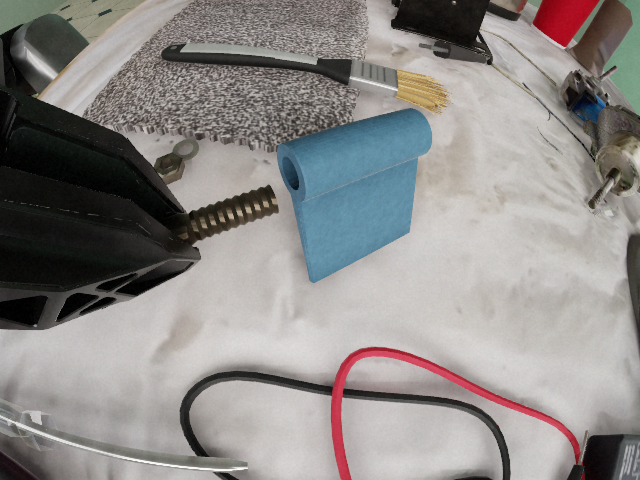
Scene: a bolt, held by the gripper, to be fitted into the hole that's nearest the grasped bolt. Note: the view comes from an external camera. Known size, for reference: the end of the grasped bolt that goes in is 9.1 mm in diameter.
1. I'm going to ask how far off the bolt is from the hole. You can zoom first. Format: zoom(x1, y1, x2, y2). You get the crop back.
zoom(130, 100, 330, 300)
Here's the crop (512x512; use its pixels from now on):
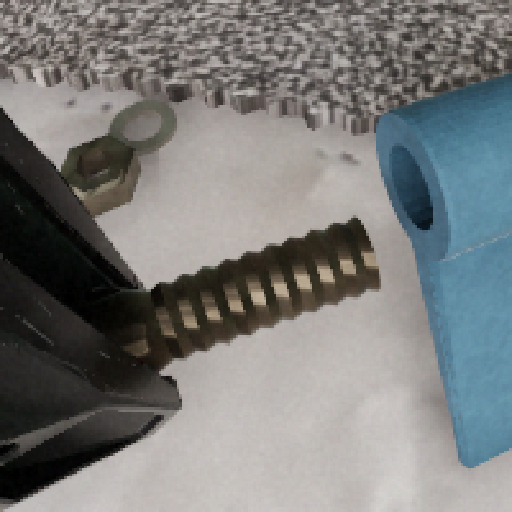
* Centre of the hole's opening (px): (410, 187)
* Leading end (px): (365, 253)
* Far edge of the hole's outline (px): (397, 194)
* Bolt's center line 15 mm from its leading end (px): (229, 300)
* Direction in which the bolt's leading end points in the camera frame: [0.89, -0.34, 0.30]
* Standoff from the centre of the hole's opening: 7 mm
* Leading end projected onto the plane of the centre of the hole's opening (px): (428, 228)
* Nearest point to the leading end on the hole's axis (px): (347, 211)
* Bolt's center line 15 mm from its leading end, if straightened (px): (233, 309)

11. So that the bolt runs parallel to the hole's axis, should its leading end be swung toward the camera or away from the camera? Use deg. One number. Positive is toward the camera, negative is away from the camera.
-3

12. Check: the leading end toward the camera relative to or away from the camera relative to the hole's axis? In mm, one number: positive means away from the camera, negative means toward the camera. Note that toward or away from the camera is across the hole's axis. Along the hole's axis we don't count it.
-1

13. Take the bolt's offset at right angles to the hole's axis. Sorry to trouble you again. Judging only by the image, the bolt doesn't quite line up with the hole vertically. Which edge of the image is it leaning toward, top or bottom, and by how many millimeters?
Bottom, 5 mm

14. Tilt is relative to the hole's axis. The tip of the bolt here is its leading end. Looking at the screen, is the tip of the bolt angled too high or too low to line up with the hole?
Too low
